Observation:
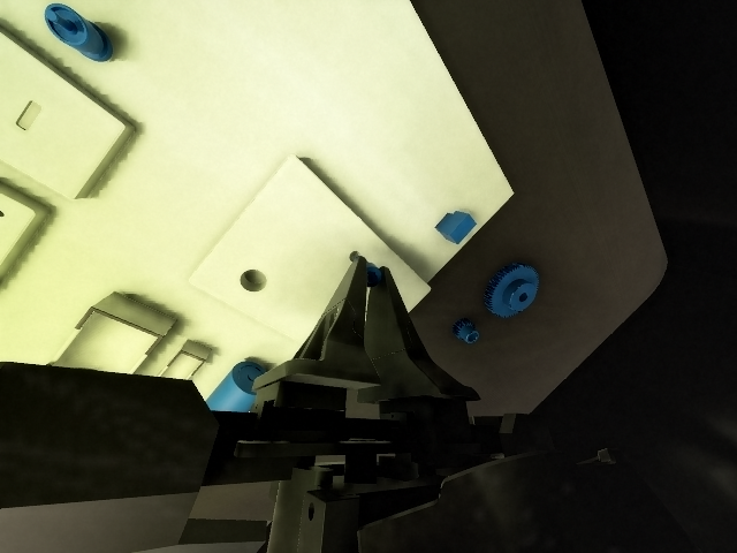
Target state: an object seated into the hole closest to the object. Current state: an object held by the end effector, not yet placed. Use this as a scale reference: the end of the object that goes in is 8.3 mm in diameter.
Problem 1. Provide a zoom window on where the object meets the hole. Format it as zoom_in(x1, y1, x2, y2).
zoom_in(300, 200, 420, 320)
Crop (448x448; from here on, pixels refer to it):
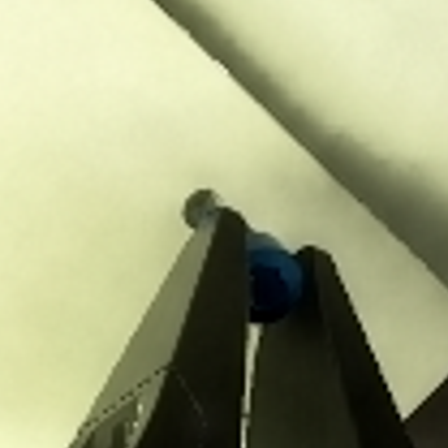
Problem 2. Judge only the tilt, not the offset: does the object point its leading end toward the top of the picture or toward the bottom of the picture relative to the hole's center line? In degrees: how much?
Down, 0.6 degrees
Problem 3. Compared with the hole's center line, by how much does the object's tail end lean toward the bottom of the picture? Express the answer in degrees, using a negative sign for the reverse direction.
-0.6
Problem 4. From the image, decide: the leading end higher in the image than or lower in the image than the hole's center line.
Higher
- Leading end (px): (220, 227)
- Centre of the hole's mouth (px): (205, 211)
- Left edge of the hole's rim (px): (183, 213)
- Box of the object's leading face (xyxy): [197, 205, 243, 249]
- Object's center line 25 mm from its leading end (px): (257, 279)
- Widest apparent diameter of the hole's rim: 45 px
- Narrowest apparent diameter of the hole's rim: 41 px
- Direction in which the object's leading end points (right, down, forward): [-0.26, -0.38, 0.89]
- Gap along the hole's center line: 20 mm
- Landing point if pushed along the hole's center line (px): (195, 194)
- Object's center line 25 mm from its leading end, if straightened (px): (260, 281)
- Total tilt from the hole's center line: 1.2 degrees
